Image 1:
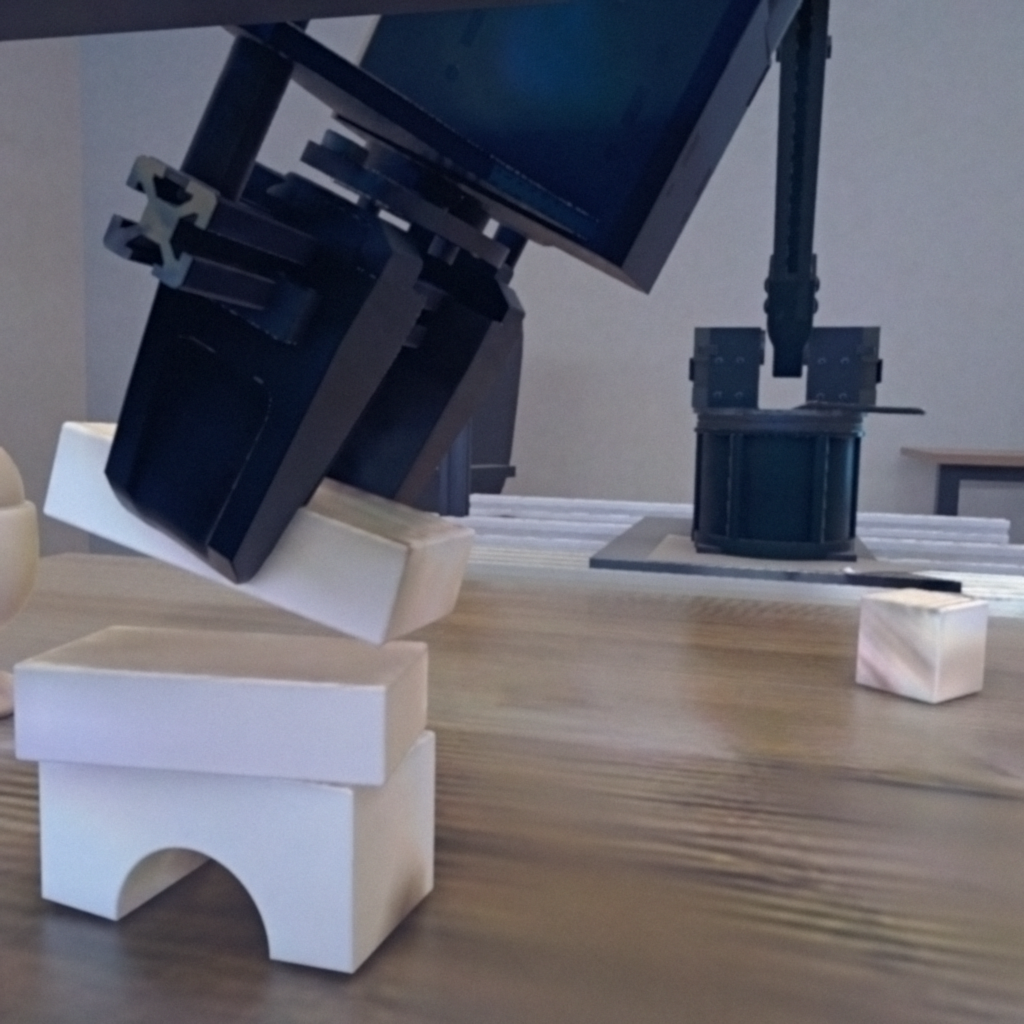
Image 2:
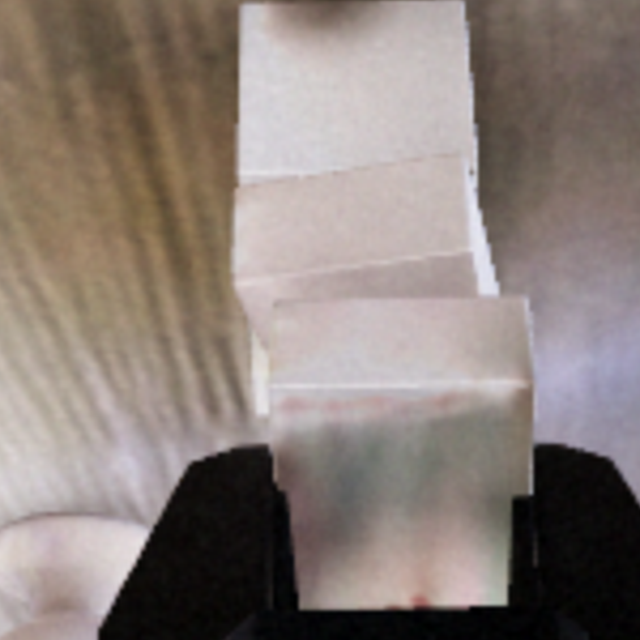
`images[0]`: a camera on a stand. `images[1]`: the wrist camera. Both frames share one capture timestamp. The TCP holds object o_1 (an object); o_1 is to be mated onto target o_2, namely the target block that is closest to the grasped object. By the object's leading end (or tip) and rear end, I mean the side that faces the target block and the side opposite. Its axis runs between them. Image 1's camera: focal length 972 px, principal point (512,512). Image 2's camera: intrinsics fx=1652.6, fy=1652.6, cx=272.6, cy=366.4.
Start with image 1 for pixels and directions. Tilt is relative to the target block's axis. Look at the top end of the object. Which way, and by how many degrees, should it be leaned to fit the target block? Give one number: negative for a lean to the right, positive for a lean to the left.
+13.7°
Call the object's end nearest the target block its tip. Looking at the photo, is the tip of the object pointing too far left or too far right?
It's pointing too far left.
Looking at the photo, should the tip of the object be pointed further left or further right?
It should be pointed further right.
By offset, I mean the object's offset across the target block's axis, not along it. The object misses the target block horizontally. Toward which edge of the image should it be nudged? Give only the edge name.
left
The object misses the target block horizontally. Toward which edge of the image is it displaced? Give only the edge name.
right
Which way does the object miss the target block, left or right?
right
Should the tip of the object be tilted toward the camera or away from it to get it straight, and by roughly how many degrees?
Toward the camera, 7.1°
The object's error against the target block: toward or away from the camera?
Toward
